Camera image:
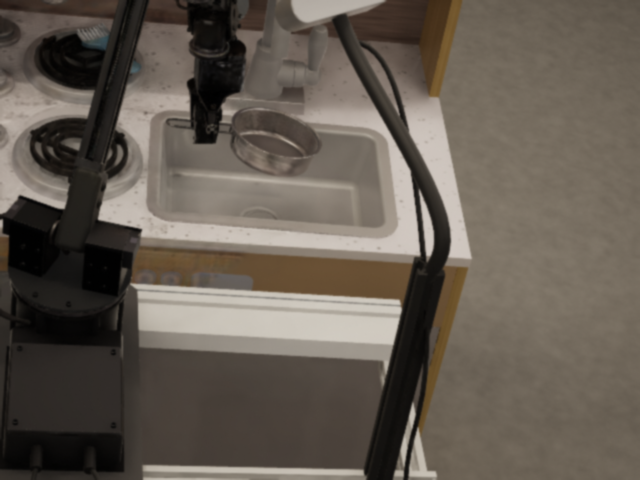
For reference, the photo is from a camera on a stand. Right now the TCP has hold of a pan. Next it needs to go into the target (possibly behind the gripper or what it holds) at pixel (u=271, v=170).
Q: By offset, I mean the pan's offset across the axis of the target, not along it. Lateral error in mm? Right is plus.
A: -5.5 mm
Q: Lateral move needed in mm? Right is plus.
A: 5.5 mm
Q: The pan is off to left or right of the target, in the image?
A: Left
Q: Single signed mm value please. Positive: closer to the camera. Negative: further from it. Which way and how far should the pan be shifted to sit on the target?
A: -7.1
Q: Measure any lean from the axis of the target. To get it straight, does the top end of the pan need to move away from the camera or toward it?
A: Toward
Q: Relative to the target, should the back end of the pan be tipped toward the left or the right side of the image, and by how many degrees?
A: Toward the left side, 8 degrees
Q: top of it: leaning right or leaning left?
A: right
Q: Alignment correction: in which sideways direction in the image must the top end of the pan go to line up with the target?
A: Left
